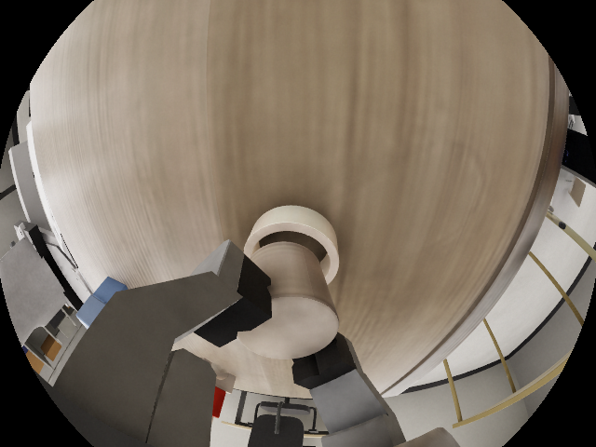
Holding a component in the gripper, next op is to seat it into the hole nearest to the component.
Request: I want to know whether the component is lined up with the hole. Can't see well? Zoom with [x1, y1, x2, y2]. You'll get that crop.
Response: [170, 190, 380, 400]
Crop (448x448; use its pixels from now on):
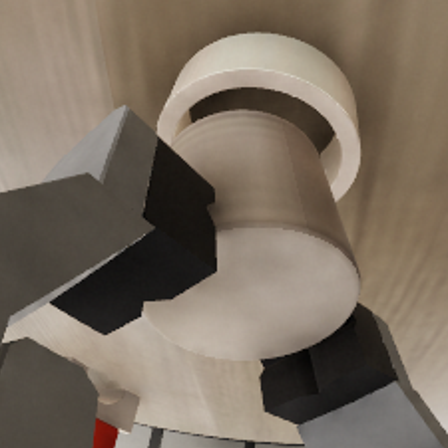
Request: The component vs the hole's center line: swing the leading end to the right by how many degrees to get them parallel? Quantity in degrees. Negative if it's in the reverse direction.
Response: 9
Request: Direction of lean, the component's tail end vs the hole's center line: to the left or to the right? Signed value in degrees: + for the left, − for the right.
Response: -9
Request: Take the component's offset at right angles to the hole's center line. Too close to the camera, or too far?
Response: Too close.
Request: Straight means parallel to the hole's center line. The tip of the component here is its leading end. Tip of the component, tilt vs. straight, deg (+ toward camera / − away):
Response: -10°
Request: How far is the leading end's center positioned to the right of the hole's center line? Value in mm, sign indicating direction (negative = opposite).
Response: -1.9
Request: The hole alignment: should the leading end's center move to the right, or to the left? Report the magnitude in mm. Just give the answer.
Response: Right, 1.9 mm
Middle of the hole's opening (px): (255, 158)
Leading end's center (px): (241, 179)
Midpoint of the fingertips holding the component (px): (235, 254)
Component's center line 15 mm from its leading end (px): (245, 236)
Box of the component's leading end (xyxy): [160, 107, 320, 237]
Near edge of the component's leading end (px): (251, 108)
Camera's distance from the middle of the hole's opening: 8.7 cm
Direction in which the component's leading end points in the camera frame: [-0.10, -0.38, 0.92]
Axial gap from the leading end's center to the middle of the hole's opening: 7.2 mm
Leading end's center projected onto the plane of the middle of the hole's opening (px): (246, 153)
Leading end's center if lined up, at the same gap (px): (251, 184)
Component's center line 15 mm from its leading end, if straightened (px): (228, 245)
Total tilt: 13°
